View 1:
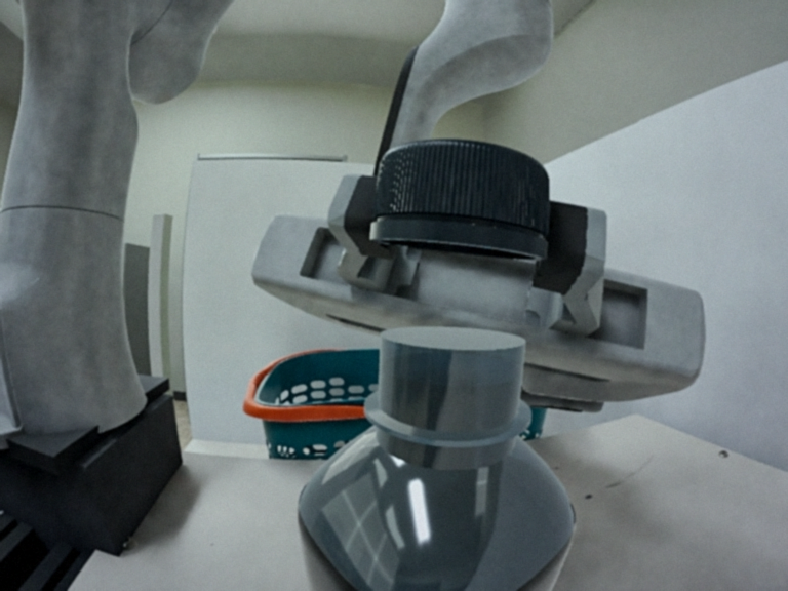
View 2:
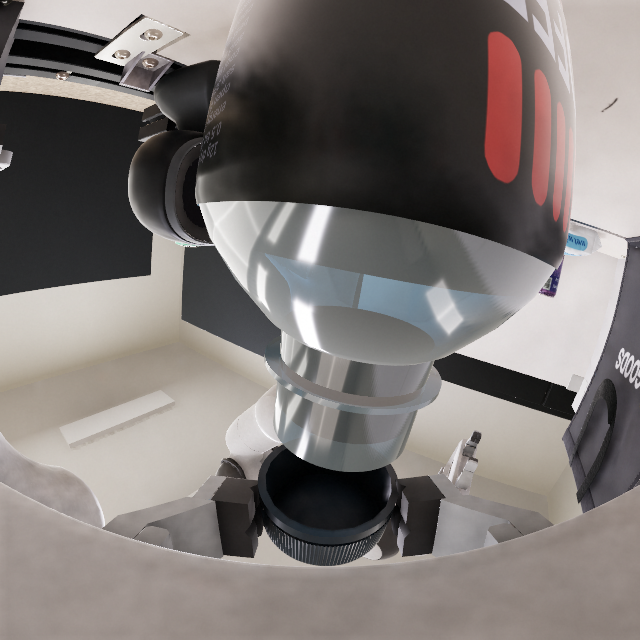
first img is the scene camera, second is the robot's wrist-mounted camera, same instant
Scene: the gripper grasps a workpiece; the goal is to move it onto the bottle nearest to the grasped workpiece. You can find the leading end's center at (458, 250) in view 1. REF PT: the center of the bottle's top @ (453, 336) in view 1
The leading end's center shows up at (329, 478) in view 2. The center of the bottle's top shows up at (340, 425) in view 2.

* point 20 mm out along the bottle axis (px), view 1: (456, 246)
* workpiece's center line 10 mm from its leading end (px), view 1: (462, 205)
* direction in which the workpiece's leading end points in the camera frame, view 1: [-0.10, 0.99, 0.11]
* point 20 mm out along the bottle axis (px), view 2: (327, 481)
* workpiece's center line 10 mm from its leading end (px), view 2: (326, 499)
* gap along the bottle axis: 19.2 mm
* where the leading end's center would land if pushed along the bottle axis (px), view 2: (342, 424)
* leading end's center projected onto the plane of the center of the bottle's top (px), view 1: (454, 336)
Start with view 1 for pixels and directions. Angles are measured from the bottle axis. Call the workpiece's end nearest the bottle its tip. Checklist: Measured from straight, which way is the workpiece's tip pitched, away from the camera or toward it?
The tip is pitched 3.7° away from the camera.
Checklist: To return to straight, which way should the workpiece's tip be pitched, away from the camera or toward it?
The tip should be pitched 3.7° toward the camera.
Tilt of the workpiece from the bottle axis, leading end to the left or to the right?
left
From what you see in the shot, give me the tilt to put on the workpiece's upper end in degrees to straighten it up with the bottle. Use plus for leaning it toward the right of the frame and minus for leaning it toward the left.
-4.3°
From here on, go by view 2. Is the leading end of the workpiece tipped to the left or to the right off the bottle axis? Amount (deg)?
4.1° left
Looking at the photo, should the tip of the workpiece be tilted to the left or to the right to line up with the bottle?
To the right.
